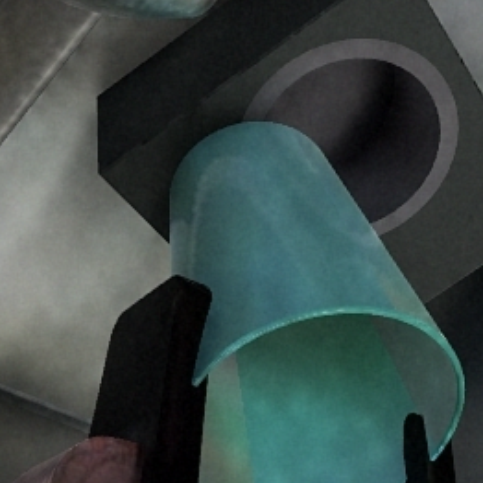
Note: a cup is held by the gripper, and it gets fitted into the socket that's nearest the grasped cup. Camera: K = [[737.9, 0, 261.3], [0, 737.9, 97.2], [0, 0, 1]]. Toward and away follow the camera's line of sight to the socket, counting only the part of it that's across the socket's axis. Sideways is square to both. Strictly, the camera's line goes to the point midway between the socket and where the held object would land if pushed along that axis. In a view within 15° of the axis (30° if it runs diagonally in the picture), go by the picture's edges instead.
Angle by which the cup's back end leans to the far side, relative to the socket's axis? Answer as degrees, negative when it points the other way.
0.7
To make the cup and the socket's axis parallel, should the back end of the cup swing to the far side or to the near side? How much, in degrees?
0.7° to the near side
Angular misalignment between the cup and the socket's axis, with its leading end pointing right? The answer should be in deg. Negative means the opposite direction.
1.1
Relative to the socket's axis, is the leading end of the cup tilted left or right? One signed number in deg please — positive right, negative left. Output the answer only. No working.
1.1
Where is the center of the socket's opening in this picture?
[349, 149]
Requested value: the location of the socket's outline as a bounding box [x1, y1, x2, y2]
[254, 58, 440, 230]
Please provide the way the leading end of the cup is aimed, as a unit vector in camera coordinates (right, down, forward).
[-0.19, -0.44, 0.88]
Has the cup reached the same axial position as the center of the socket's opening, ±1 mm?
yes
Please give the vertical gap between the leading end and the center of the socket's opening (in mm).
0.5
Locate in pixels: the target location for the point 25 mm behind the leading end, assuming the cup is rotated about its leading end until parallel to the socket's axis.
[274, 257]
